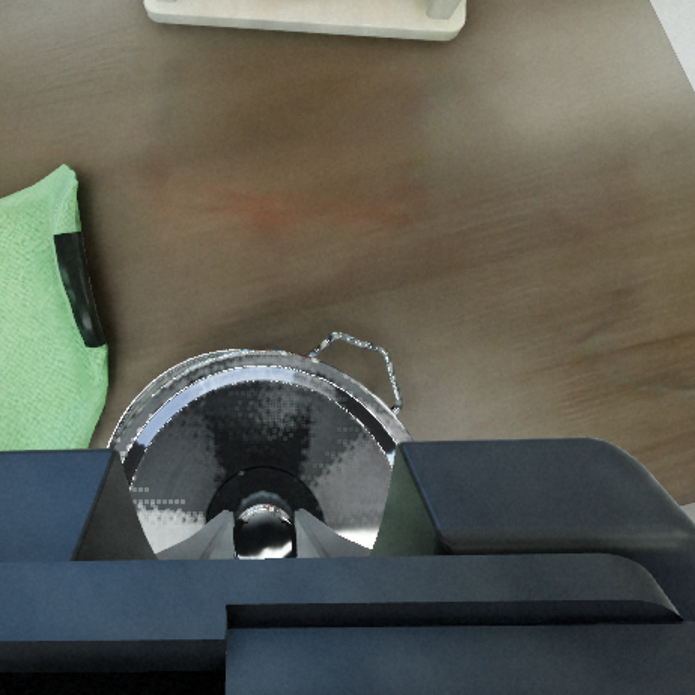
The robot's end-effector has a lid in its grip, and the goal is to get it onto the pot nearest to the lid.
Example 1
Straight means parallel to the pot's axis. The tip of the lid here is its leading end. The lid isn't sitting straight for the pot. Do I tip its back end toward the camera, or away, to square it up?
Away

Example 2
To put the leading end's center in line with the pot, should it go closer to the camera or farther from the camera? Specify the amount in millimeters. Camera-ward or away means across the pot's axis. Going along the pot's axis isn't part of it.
2 mm farther

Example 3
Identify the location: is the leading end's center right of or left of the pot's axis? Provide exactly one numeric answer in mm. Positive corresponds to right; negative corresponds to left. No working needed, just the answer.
8
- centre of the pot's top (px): [239, 497]
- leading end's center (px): [264, 530]
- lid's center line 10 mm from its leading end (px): [264, 540]
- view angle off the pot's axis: 16 degrees
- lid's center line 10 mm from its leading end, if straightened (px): [265, 544]
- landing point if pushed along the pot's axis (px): [263, 493]
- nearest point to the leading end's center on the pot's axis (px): [234, 536]
